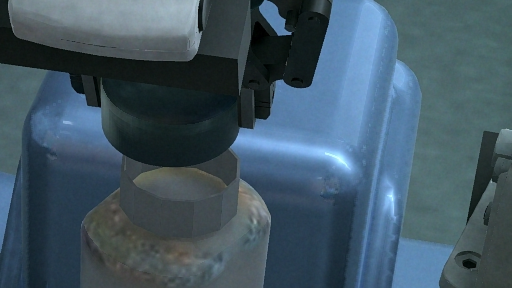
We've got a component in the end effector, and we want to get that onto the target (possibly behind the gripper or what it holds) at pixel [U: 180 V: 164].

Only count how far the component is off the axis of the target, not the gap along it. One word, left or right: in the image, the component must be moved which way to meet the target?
right

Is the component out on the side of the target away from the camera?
No

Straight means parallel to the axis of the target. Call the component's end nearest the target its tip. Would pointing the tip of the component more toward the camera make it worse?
No
